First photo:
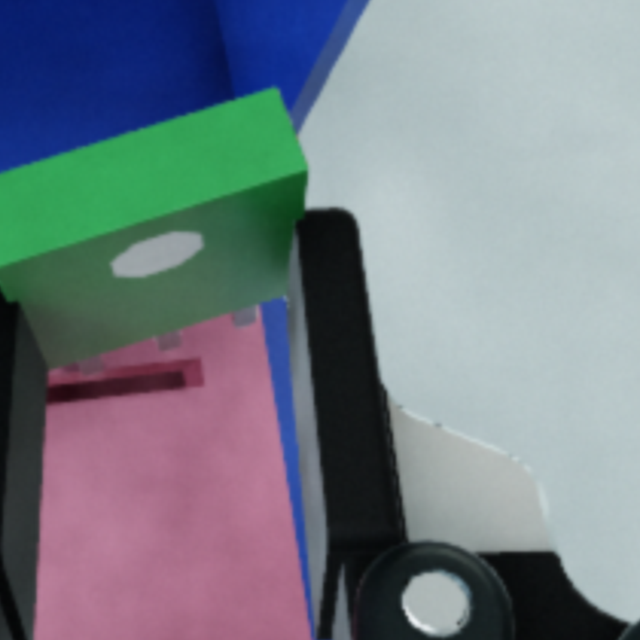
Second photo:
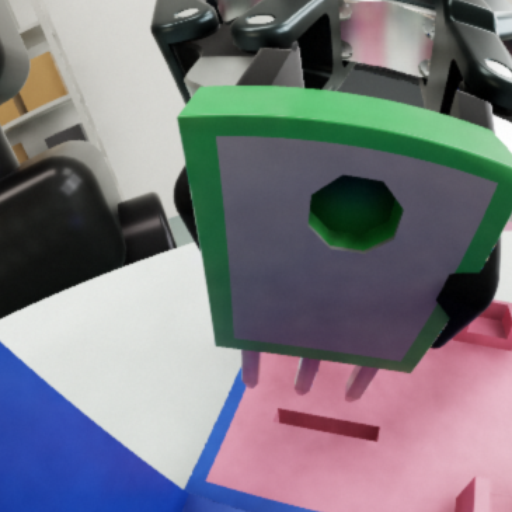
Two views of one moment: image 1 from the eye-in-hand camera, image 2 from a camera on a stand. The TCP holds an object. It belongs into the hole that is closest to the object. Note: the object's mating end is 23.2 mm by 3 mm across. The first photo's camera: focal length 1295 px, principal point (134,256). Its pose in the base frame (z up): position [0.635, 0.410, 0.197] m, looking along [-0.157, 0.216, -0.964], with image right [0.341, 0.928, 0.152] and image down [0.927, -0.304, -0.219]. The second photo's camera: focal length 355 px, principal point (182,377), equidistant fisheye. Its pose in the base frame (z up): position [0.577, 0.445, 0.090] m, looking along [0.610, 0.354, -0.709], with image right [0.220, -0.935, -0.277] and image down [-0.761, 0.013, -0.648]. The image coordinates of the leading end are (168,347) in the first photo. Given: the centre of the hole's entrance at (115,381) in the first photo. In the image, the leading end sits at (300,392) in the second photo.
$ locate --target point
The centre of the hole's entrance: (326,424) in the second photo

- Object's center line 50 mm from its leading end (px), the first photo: (139,193)
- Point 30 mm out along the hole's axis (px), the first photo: (151,349)
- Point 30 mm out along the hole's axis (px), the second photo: (330,323)
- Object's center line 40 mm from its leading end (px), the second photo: (343,229)
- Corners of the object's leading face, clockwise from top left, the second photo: (247,381), (352,395), (352,404), (246,389)
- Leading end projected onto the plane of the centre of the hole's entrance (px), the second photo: (301,428)
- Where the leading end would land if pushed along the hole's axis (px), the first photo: (152,361)

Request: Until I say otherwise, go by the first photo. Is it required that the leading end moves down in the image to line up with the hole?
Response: Yes

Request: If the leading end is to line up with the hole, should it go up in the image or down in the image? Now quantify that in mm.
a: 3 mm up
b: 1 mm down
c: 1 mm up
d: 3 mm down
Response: d

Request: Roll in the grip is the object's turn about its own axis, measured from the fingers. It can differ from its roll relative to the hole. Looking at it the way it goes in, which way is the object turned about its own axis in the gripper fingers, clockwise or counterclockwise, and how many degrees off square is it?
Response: 16° counterclockwise

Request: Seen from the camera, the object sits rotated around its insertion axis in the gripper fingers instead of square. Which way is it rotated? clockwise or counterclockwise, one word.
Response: counterclockwise

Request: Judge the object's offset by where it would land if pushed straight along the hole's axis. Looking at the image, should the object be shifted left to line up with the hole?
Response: Yes

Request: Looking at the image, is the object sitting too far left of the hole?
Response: No

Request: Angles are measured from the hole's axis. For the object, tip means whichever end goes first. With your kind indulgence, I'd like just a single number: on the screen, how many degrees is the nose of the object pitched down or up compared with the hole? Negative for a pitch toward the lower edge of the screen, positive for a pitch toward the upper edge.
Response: -8°

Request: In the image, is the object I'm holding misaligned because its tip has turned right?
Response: Yes

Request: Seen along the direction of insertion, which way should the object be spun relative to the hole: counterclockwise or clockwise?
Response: It should be spun clockwise.

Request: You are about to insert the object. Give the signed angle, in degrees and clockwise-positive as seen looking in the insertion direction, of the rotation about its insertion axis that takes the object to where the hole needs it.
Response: +9°
